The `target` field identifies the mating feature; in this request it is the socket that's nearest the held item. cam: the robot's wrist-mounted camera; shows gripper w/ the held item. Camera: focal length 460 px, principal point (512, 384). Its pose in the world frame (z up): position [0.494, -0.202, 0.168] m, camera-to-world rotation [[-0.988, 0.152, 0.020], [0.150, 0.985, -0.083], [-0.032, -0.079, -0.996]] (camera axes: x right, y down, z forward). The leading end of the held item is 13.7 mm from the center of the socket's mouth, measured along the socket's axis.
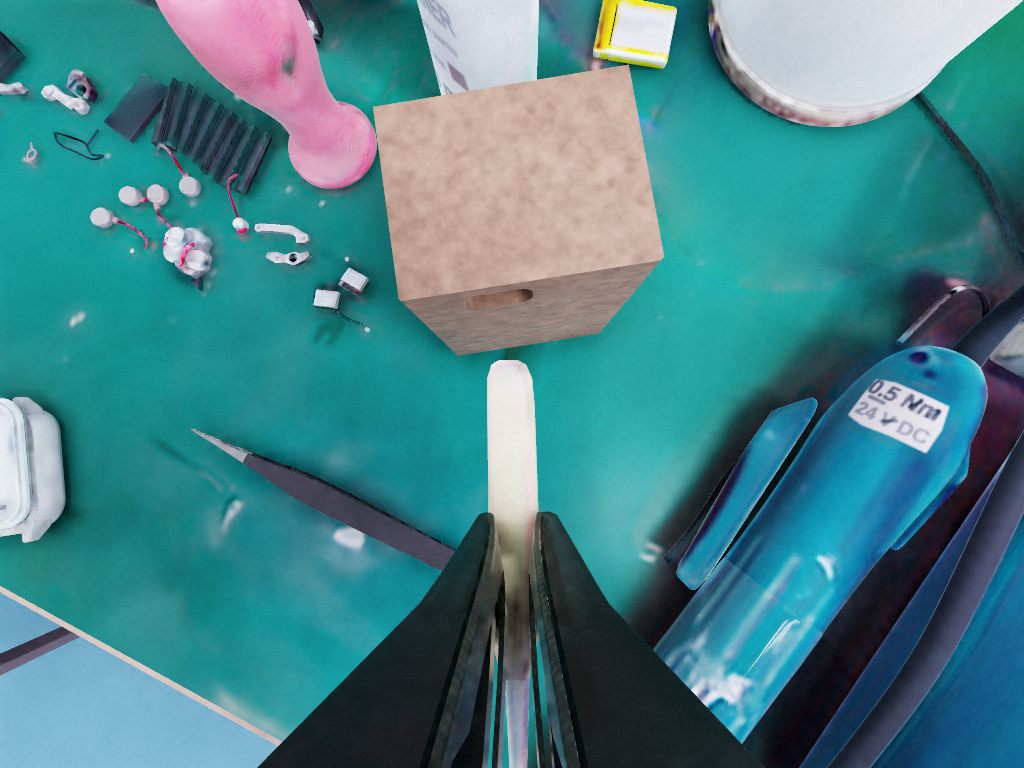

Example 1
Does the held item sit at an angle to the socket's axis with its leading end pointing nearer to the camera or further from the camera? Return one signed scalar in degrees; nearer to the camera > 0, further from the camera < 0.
1
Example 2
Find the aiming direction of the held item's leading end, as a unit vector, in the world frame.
[-0.13, -0.99, 0.01]
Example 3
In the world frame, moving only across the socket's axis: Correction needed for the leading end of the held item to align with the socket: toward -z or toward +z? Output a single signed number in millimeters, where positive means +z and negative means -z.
0.4
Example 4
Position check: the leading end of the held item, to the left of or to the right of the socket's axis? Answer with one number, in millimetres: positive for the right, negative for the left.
0.1
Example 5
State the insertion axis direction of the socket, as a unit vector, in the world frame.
[0.00, -1.00, 0.00]
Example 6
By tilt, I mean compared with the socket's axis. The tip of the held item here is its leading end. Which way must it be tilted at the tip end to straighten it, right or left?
left
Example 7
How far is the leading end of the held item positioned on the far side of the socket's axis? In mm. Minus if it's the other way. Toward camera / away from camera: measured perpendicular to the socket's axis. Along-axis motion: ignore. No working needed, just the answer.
0.4
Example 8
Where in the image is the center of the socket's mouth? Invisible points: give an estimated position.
(499, 299)
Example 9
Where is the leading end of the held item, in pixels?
(508, 360)
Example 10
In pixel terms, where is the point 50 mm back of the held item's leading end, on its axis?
(512, 594)
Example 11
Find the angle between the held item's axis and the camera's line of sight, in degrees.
83°
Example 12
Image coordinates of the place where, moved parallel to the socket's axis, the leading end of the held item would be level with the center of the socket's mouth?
(499, 299)
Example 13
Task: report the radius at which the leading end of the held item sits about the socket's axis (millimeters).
0.5 mm
